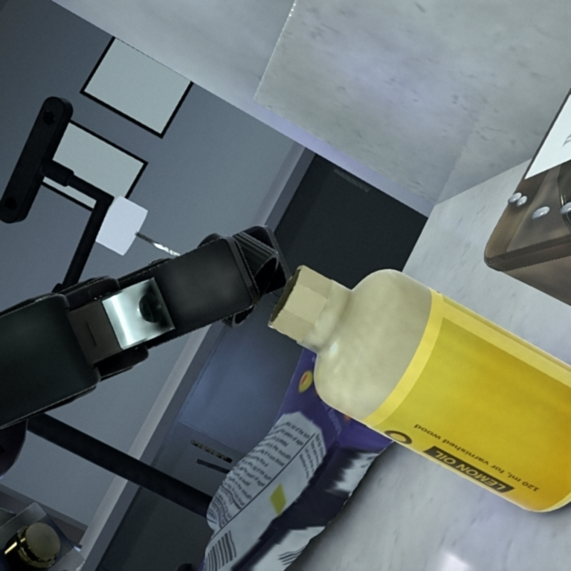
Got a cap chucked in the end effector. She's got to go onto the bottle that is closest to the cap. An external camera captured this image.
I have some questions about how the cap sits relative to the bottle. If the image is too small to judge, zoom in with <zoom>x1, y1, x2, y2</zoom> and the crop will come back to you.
<zoom>170, 200, 330, 360</zoom>
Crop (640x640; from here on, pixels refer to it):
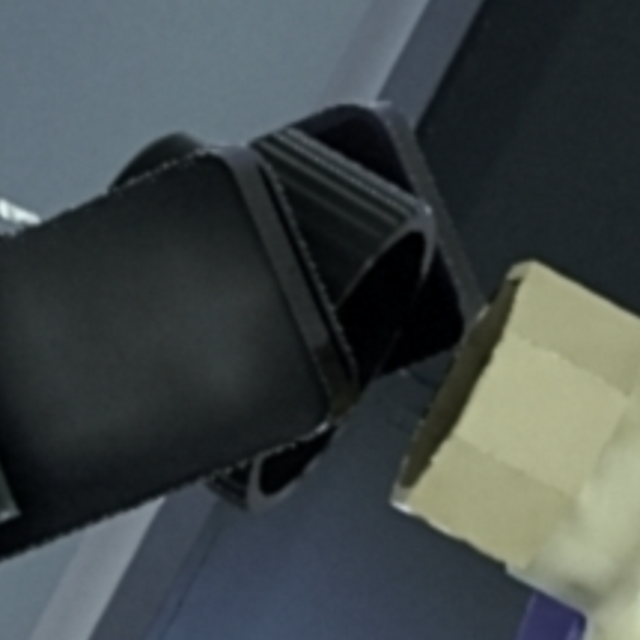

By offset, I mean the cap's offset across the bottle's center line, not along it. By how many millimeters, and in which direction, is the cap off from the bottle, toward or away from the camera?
4.2 mm away from the camera

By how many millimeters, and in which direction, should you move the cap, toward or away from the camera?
4.2 mm toward the camera

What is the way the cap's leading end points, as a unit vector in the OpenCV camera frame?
[0.85, 0.50, -0.18]

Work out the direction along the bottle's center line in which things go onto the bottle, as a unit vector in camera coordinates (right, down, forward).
[0.87, 0.47, 0.12]

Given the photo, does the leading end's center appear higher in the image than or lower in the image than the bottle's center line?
lower

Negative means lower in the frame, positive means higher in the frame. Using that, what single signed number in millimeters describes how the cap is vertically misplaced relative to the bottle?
-2.9 mm

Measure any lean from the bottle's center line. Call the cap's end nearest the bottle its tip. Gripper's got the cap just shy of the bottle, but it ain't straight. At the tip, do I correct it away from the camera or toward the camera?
Away

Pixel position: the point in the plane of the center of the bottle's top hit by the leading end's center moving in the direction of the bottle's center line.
(435, 413)

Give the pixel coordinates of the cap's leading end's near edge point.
(309, 343)

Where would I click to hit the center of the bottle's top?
(459, 383)

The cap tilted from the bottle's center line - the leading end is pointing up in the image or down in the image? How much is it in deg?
2° down

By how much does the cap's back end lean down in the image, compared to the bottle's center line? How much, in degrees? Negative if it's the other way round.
-2

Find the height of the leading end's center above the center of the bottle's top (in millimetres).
8.0
